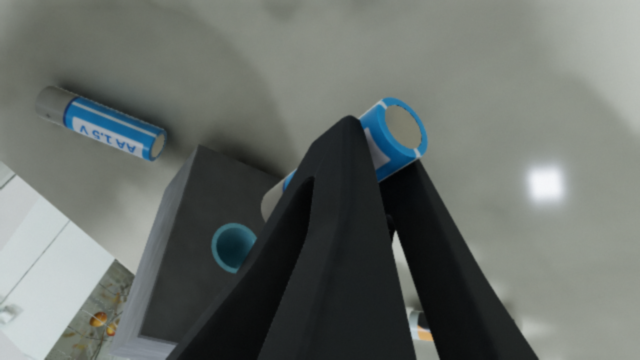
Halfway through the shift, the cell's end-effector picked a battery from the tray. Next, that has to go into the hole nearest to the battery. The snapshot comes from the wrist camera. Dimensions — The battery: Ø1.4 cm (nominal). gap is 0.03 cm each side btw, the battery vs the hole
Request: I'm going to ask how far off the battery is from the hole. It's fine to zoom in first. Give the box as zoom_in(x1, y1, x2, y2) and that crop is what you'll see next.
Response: zoom_in(160, 90, 400, 330)
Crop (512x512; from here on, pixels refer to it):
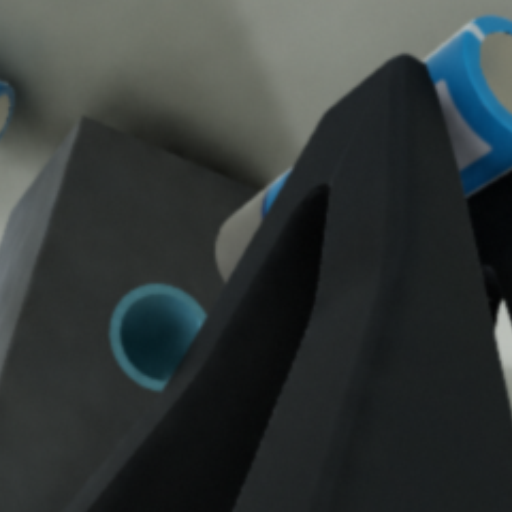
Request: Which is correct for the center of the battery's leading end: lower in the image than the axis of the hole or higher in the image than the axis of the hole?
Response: Lower
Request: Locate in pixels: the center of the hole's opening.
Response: (163, 336)
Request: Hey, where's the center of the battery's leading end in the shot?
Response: (256, 263)
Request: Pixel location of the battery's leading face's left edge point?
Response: (210, 250)
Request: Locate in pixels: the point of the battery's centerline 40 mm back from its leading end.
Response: (451, 126)
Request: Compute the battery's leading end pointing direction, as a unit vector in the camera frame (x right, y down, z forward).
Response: [-0.56, 0.41, 0.72]
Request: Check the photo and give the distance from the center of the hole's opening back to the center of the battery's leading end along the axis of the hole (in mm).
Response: 34.5 mm
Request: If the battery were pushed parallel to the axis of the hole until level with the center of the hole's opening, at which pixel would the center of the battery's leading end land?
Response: (151, 339)
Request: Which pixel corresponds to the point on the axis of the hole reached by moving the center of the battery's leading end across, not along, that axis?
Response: (269, 260)
